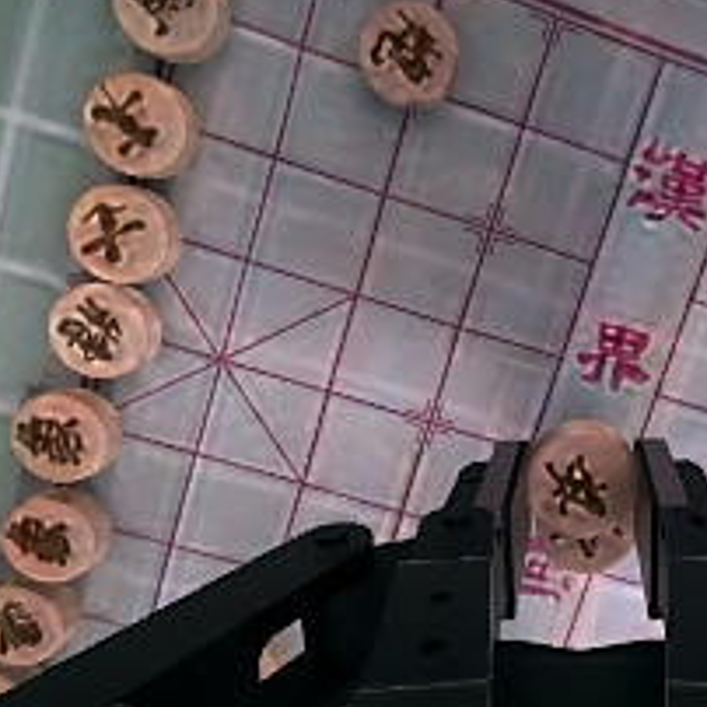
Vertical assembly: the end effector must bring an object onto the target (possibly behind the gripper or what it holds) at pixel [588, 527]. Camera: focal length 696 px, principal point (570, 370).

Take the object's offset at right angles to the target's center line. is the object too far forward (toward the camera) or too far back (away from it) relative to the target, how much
too far forward, 15.8 mm
